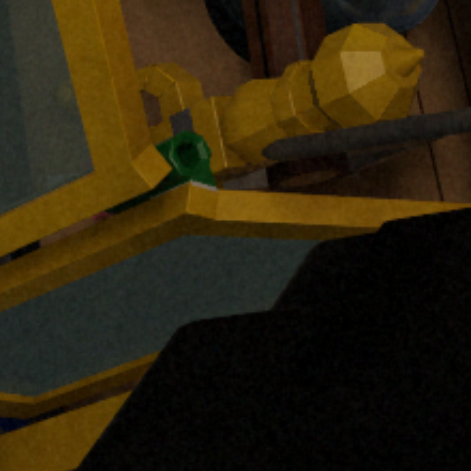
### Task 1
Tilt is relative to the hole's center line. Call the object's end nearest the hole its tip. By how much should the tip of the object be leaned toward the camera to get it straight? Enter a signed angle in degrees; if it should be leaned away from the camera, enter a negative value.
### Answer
4.6°
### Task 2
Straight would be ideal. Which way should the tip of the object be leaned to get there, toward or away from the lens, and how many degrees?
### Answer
Toward the lens, 4.6°
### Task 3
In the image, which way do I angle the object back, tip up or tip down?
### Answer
Tip down
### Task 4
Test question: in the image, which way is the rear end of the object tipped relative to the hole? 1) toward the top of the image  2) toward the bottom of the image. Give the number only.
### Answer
2
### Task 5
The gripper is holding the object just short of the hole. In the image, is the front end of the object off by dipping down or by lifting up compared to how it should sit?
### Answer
up
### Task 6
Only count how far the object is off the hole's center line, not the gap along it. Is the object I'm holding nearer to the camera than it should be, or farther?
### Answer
It's farther than it should be.
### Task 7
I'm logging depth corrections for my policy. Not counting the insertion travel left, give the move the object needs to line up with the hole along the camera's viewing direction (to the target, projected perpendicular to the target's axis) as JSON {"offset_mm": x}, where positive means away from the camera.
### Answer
{"offset_mm": -0.8}
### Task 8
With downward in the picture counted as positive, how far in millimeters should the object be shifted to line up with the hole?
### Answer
-5.0 mm
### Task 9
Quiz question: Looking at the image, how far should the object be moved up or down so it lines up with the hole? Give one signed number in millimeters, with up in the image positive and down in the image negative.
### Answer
+5.0 mm
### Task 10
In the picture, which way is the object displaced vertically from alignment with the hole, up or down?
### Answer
Down
